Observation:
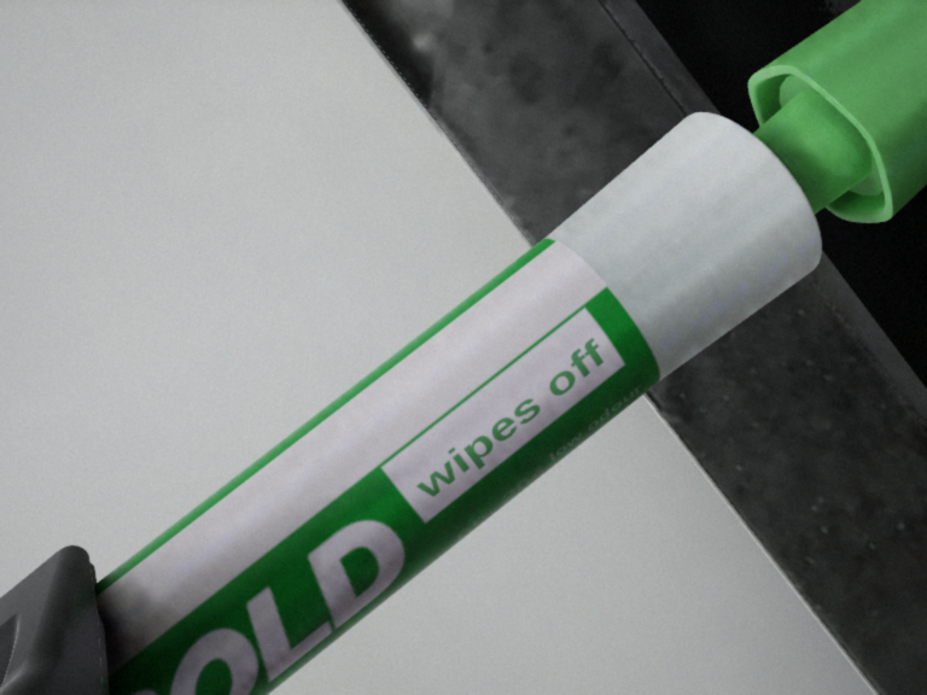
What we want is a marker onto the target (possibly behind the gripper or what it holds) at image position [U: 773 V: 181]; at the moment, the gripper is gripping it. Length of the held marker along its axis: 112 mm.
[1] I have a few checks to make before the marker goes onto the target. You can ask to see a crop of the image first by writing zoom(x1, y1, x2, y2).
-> zoom(420, 20, 900, 500)
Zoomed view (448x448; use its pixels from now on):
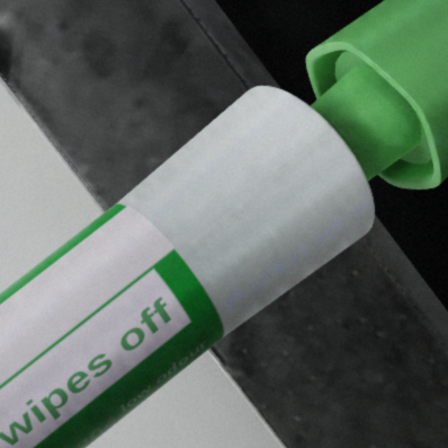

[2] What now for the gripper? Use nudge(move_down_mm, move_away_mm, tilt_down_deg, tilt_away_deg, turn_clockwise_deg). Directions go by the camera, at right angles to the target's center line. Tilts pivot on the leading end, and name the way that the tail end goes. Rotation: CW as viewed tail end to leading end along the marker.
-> nudge(0.6, -0.6, 0, 5, 0)
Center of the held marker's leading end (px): (306, 162)
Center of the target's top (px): (329, 150)
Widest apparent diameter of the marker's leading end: 185 px
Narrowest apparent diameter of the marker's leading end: 80 px
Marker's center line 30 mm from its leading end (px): (79, 341)
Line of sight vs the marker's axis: 66°
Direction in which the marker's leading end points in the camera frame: [0.79, -0.61, 0.09]
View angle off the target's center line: 69°
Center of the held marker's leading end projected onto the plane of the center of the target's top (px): (324, 147)
